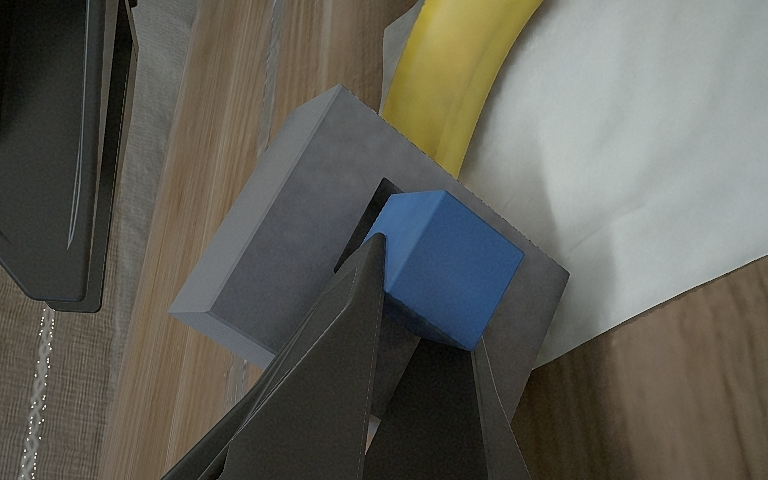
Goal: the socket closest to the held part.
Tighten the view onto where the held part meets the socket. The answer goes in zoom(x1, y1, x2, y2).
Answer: zoom(290, 60, 600, 370)
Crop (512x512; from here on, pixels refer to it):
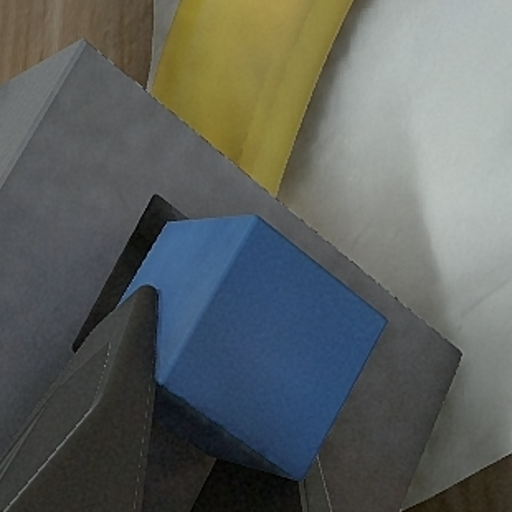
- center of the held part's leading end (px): (188, 340)
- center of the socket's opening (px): (183, 320)
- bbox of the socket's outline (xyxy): [69, 191, 284, 447]
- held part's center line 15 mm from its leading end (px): (239, 345)
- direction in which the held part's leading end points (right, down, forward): [-0.44, -0.02, 0.90]
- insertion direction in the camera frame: [-0.52, 0.09, 0.85]
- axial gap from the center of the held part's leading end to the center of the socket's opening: 2.2 mm
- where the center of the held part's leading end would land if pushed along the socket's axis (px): (180, 341)
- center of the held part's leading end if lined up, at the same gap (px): (191, 319)
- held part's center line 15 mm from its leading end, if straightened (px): (247, 333)

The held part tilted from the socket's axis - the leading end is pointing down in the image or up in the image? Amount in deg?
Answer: 6 degrees up

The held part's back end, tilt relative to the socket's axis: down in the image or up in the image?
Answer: down

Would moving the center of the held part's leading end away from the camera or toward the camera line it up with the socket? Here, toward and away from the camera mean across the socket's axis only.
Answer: away

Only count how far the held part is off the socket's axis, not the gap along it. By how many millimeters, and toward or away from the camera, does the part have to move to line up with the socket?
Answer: 0.9 mm away from the camera.

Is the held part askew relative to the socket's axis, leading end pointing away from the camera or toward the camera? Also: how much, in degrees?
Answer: 6 degrees away

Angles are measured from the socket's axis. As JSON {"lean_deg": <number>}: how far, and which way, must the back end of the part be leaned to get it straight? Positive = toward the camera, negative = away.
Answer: {"lean_deg": -6}

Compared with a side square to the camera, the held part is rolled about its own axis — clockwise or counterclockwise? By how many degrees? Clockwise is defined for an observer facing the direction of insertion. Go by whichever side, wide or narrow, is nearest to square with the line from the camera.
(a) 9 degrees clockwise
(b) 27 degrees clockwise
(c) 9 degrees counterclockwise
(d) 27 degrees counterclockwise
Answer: b
